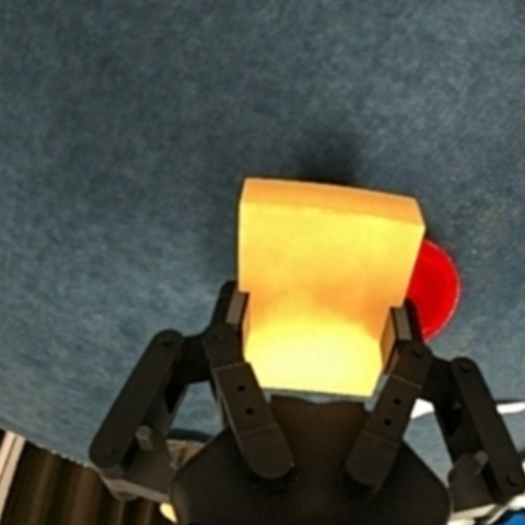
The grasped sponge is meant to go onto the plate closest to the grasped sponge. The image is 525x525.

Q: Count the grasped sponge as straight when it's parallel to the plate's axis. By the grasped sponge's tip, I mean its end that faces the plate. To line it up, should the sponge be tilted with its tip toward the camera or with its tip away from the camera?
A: Tilt it 4° with its tip toward the camera.
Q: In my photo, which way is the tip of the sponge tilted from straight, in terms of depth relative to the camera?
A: Away from the camera
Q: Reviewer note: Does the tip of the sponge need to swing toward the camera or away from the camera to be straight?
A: The tip needs to swing 4° toward the camera.
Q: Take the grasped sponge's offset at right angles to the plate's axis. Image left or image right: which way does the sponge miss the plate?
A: Image left
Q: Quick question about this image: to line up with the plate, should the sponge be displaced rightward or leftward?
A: It should be displaced rightward.
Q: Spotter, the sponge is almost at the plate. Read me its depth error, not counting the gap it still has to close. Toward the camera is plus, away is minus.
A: +32.9 mm
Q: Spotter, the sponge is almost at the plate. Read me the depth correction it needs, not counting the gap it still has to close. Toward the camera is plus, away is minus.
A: -32.9 mm
